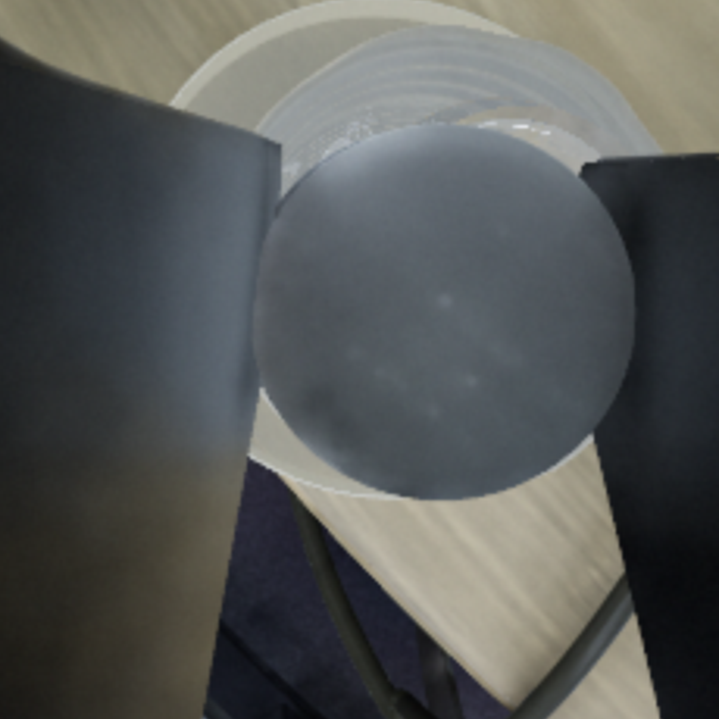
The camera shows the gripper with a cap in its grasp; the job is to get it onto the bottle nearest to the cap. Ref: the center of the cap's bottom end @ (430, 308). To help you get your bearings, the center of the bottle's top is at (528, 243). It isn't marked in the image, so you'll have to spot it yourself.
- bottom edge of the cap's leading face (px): (430, 485)
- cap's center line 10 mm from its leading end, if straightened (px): (446, 312)
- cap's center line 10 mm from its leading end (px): (445, 313)
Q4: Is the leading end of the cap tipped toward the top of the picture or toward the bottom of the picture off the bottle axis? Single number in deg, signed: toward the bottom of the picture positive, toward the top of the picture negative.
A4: 0
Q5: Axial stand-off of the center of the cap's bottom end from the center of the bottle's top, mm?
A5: Hard to tell from nearly end-on: probably 0 to 10 mm. A look from the side would settle it.
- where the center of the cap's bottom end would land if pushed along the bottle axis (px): (419, 305)
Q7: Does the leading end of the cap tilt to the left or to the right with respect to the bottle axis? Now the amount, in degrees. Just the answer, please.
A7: 0°
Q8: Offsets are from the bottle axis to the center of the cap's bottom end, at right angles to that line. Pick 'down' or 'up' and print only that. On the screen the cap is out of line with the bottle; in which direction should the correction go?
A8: up
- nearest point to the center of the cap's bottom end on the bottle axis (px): (549, 239)
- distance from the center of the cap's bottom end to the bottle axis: 11 mm
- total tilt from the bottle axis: 1°
